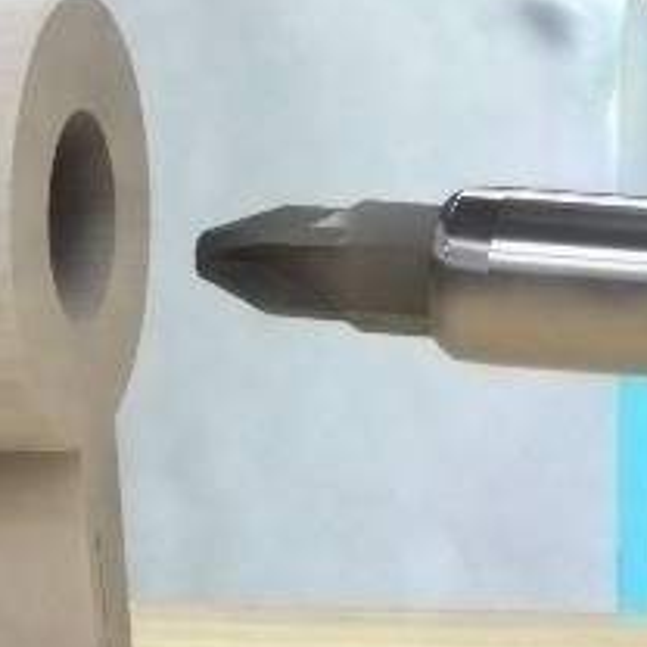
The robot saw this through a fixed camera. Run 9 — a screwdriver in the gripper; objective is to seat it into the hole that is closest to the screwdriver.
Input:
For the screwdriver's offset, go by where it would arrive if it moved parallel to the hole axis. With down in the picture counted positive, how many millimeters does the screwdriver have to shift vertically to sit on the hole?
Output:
-2.0 mm

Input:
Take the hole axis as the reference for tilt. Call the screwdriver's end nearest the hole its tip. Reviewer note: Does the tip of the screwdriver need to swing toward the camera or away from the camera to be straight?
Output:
The tip needs to swing 2° away from the camera.

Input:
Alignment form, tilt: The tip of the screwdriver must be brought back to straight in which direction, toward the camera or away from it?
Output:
The tip must be brought back 2° away from the camera.

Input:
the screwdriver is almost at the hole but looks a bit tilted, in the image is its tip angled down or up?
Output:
its tip is angled up.

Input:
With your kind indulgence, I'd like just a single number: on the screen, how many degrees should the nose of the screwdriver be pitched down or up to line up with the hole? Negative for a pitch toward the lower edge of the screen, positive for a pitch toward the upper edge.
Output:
-4°
